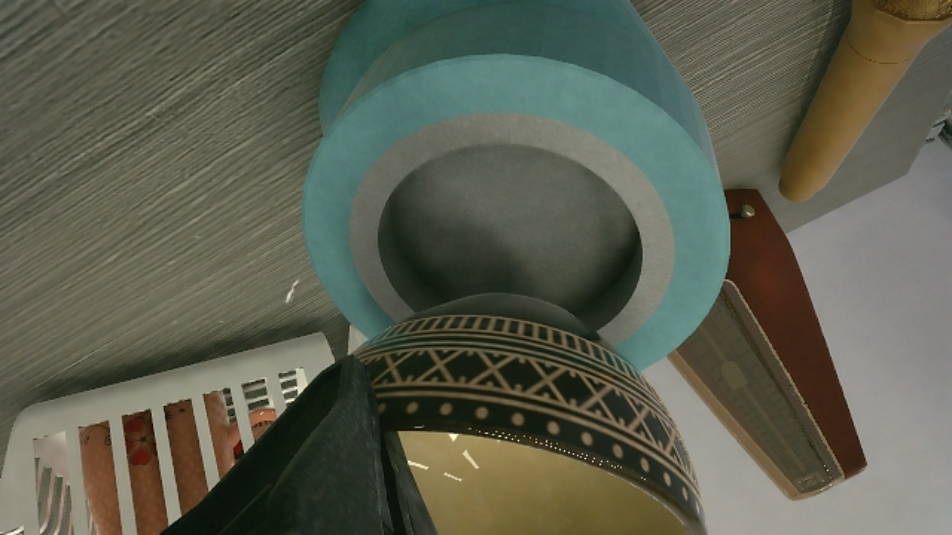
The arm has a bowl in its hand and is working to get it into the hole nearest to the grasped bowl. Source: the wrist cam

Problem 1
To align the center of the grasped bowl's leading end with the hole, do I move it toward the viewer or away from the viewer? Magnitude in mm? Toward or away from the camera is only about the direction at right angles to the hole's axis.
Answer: Toward, 23 mm

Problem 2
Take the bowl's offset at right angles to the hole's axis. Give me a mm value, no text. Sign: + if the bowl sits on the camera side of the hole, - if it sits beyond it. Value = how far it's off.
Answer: -23

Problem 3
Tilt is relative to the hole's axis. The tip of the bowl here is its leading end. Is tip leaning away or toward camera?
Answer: toward

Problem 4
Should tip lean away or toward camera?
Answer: away

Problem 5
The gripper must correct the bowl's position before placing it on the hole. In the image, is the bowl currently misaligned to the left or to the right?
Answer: To the right

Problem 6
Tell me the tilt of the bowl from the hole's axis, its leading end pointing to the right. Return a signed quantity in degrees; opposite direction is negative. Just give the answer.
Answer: +1

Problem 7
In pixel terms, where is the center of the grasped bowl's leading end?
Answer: (513, 345)

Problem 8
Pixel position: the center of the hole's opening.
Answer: (506, 259)

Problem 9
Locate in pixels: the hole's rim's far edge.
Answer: (493, 348)

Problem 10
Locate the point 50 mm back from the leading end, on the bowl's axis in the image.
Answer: (487, 495)

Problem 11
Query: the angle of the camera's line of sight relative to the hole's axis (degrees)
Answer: 40°

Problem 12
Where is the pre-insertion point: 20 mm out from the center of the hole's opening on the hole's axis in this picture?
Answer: (499, 303)

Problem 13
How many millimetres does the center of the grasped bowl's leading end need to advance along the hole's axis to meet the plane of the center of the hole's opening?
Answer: 15 mm

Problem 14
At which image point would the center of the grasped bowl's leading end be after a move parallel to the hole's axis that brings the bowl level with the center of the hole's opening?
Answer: (517, 313)

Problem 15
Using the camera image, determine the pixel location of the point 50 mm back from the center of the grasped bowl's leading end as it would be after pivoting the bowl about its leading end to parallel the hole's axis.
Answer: (493, 484)
